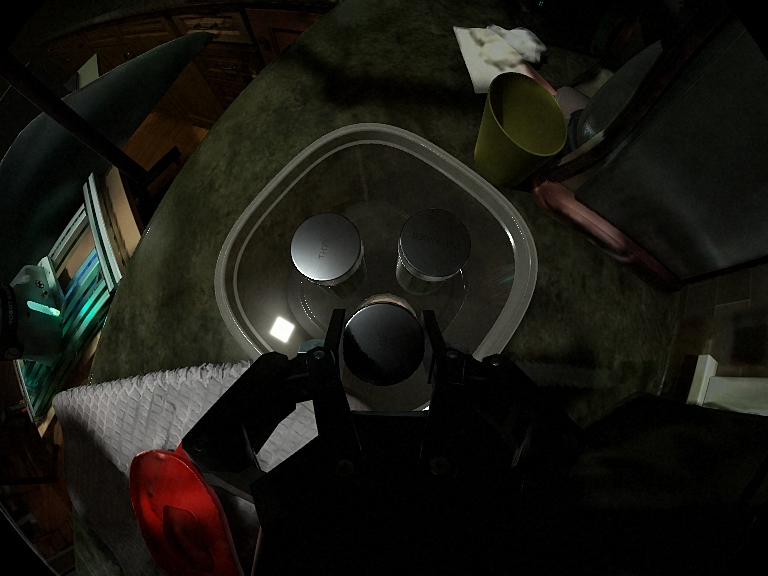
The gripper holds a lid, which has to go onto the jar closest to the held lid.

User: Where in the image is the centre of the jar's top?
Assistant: (384,325)
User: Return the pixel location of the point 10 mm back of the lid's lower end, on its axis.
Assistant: (382,344)
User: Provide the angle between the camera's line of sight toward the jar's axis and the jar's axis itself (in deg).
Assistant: 2°
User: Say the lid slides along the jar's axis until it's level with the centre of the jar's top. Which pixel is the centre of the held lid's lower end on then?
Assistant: (383,341)
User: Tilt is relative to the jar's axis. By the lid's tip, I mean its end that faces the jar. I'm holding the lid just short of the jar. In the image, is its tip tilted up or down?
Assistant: Up
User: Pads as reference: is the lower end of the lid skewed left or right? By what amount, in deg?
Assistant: Right, 3°
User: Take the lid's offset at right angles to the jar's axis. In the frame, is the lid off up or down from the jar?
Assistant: down
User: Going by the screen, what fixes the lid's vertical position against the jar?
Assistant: Bring it higher
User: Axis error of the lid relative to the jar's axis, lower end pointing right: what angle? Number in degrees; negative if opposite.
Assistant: 1
